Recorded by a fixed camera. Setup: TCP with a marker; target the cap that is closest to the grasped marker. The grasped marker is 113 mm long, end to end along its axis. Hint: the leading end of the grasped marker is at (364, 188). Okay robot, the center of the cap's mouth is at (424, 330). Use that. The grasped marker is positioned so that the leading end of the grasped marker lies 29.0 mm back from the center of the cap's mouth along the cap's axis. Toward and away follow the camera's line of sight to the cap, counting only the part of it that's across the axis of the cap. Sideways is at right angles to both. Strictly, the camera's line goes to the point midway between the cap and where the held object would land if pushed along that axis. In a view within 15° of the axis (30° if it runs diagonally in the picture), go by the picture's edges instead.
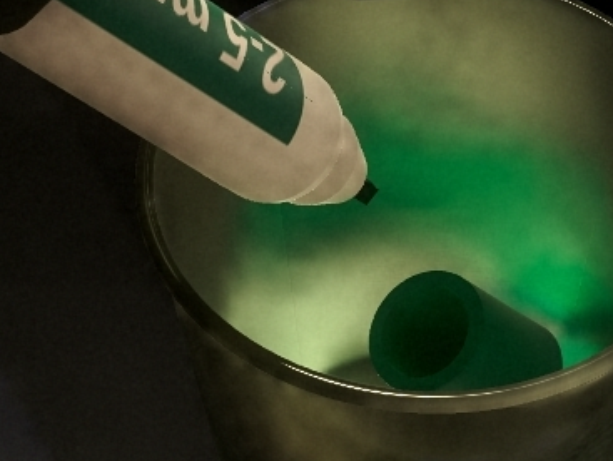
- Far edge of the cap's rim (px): (392, 306)
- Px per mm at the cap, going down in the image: 8.0
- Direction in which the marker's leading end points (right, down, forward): [0.48, 0.26, 0.84]
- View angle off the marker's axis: 34°
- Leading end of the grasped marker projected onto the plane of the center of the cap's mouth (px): (475, 271)
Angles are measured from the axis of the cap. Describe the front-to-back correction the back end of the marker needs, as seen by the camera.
Leaning away from the camera
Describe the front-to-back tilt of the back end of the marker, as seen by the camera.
Leaning toward the camera
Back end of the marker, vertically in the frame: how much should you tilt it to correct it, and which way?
2°, up
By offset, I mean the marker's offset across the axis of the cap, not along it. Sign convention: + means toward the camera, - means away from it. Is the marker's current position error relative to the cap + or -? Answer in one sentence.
The error is +.
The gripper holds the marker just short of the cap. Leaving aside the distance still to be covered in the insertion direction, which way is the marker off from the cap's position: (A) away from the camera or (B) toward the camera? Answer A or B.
B
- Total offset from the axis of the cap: 9.8 mm
